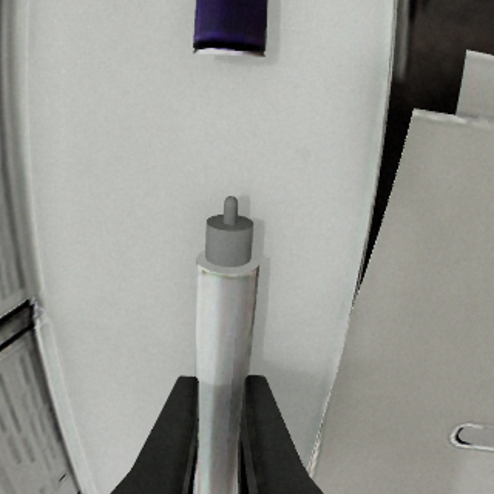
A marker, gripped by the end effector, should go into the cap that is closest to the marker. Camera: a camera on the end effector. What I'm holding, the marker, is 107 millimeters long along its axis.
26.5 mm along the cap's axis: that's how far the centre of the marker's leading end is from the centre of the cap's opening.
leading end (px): (231, 196)
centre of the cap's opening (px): (229, 54)
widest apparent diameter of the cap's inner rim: 60 px
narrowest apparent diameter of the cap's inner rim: 1 px
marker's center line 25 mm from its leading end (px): (225, 308)
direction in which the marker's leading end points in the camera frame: [0.05, -0.96, -0.26]
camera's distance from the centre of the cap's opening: 7.8 cm
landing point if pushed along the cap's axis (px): (239, 55)
